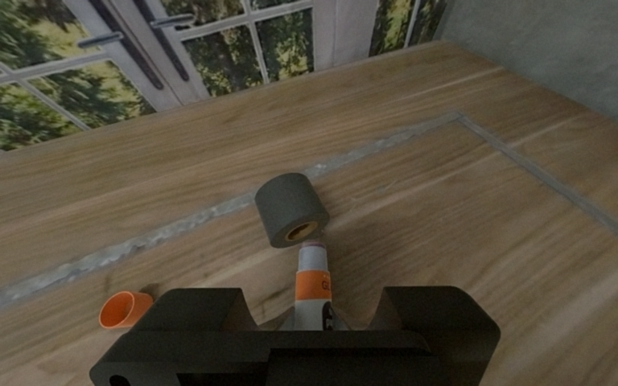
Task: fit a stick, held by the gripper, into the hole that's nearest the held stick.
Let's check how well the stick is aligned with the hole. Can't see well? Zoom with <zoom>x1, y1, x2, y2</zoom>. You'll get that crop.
<zoom>220, 180, 380, 340</zoom>
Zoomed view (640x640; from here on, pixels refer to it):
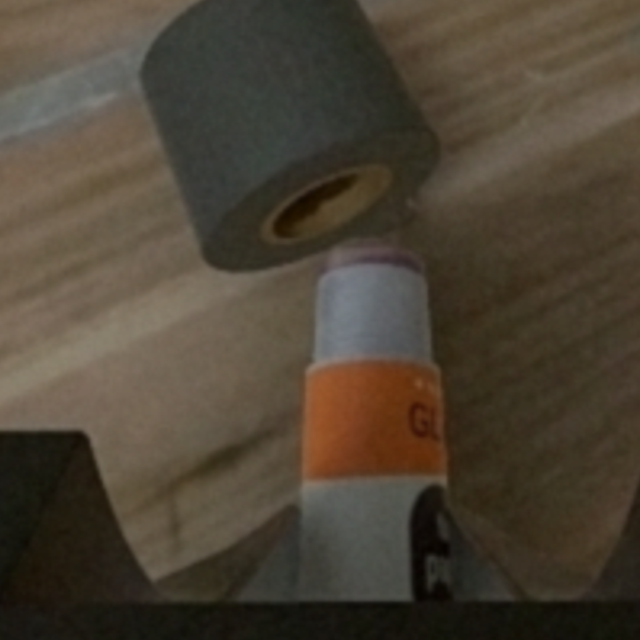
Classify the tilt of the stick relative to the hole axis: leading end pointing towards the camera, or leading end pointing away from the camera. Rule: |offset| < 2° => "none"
Away
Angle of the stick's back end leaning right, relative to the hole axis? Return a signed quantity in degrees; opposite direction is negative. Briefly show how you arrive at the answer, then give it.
Leading end at (370, 260)
50 mm back along its center line: (374, 518)
If it were straight, that would be at (483, 490)
The difference has a component of 109.8 px left
At about 5.35 px/mm, that's 109.8 / 5.35 = 20.5 mm
Its back end leans asin(20.5 / 50) = 24° that way, so its leading end points right
So: -24
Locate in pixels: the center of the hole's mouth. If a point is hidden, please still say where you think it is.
(327, 206)
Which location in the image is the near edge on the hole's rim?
(317, 186)
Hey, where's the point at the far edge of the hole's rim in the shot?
(336, 223)
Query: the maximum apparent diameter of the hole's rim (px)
121 px
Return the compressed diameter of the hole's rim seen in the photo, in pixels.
42 px
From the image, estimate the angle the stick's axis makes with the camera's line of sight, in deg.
68°
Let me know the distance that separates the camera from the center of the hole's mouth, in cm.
18.3 cm
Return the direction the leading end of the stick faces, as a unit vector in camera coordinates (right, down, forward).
[0.00, -0.79, 0.61]
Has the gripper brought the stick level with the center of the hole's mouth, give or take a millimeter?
No
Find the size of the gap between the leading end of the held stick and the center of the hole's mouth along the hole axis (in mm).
16.2 mm
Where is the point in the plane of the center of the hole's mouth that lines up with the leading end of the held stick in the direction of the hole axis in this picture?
(341, 198)
